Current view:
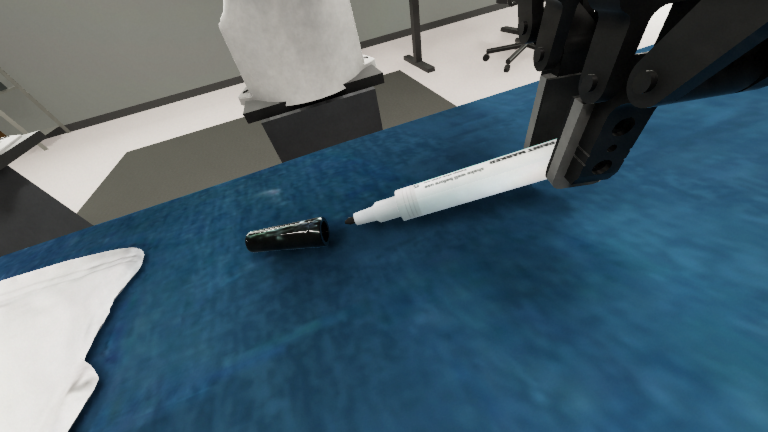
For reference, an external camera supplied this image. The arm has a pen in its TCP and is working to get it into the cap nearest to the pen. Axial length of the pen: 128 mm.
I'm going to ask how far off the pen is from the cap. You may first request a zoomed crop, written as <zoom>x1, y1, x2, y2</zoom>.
<zoom>260, 150, 380, 270</zoom>
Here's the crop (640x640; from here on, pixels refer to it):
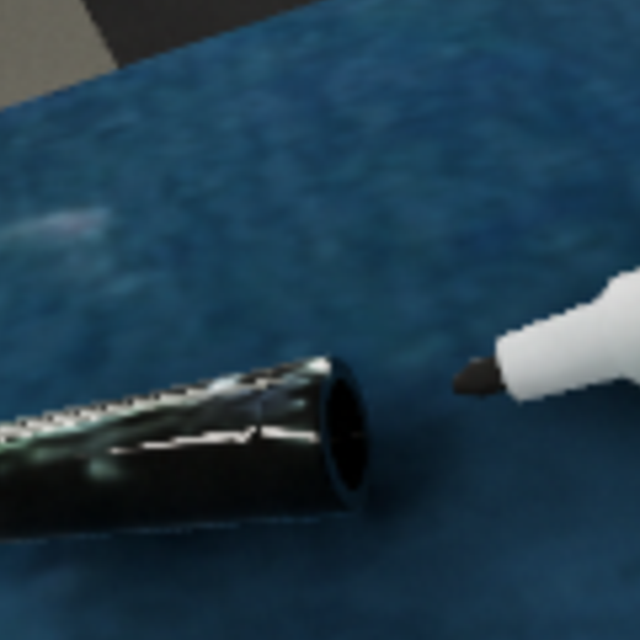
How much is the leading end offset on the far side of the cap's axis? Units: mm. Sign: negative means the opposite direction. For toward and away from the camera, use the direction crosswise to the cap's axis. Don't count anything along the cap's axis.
+0.3
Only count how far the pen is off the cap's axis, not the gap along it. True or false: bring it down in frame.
True
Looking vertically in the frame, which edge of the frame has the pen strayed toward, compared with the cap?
The top edge
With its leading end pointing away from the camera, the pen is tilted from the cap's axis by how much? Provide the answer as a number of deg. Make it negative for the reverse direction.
+8
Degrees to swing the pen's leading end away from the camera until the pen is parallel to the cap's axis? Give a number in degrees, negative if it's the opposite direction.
-8
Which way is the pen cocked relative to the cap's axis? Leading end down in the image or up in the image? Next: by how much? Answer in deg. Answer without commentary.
8° down
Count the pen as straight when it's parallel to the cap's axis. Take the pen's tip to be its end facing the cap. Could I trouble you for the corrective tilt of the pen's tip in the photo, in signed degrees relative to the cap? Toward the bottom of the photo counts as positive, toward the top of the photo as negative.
-8°
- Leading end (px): [453, 386]
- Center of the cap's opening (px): [347, 434]
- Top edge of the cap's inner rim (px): [339, 378]
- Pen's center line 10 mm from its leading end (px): [543, 359]
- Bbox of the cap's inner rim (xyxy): [326, 378, 366, 490]
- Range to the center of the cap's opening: 14.6 cm
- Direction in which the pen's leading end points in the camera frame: [-0.93, 0.28, 0.22]
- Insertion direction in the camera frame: [-0.98, 0.15, 0.09]
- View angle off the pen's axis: 68°
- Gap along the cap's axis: 11.7 mm
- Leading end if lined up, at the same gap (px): [457, 418]
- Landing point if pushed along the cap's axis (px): [343, 403]
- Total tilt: 11°
